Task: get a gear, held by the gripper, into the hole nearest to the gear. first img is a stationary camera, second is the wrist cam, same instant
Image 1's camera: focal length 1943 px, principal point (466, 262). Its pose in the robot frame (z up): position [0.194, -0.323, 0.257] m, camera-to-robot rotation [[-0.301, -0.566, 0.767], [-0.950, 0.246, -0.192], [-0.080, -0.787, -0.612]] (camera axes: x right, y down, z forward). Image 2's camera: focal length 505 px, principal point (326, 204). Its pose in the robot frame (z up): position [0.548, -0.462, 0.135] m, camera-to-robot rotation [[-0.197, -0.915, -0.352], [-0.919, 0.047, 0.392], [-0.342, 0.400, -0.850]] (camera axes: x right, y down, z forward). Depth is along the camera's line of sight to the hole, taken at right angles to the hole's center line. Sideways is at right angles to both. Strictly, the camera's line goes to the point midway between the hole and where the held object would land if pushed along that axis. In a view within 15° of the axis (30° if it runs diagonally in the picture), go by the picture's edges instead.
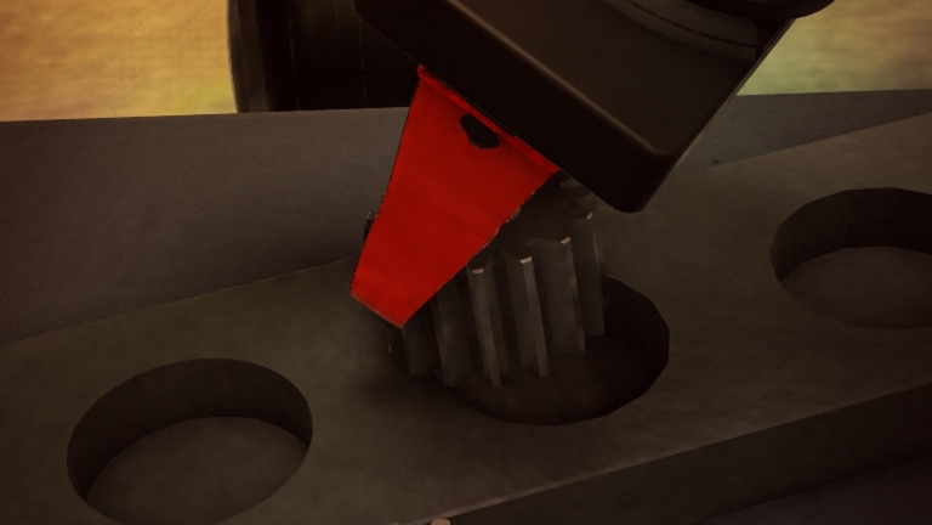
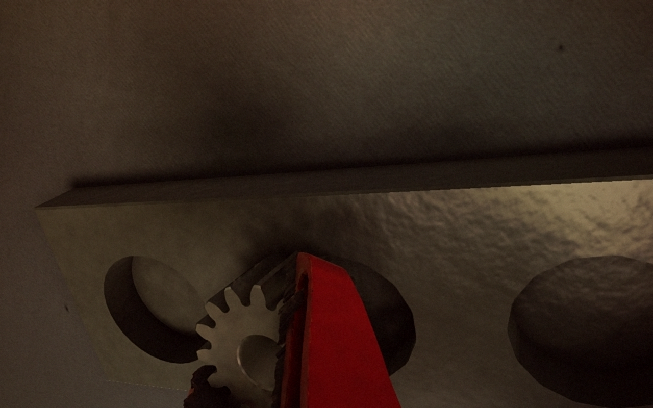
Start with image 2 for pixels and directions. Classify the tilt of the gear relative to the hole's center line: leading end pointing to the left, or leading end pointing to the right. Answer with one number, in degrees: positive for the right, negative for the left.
5.7

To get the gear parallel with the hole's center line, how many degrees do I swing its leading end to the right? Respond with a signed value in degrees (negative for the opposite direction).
-5.7

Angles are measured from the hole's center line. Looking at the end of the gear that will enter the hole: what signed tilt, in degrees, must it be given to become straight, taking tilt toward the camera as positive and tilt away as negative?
4.8°

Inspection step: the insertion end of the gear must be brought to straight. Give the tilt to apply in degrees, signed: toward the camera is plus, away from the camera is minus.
4.8°

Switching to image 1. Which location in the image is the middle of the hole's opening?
(550, 344)

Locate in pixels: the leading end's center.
(498, 323)

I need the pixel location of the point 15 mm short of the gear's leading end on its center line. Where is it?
(487, 256)

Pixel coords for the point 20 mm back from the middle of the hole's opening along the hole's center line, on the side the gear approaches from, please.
(544, 260)

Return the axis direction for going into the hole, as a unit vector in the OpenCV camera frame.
[0.08, 0.79, 0.61]

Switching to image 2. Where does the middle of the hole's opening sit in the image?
(340, 322)

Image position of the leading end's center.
(306, 315)

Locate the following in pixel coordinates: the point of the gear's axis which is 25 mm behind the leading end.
(264, 362)

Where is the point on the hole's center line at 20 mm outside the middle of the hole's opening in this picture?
(316, 367)

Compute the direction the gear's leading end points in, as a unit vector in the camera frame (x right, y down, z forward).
[0.39, -0.28, 0.87]

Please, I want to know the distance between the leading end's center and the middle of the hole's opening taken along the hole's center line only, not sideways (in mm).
4.1 mm

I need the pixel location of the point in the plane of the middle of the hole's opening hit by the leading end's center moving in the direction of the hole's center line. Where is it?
(311, 307)

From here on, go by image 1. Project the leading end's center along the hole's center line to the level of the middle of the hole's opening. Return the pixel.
(500, 339)
